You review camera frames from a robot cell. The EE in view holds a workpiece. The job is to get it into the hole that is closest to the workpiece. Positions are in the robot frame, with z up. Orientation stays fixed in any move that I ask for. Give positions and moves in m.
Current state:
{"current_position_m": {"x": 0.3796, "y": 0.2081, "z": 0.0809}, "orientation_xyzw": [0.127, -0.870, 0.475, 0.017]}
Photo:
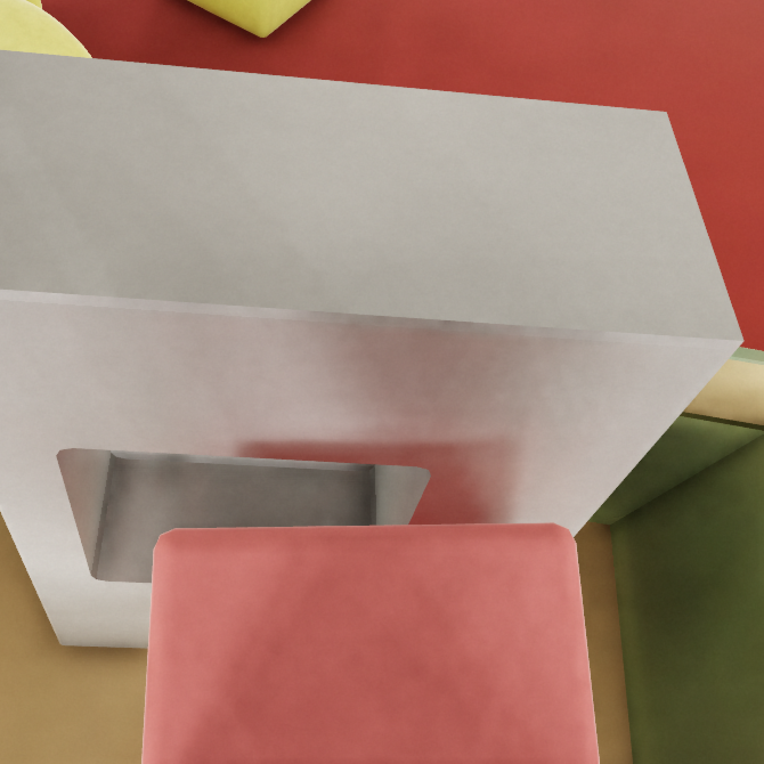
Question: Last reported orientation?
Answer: [0.127, -0.870, 0.475, 0.017]
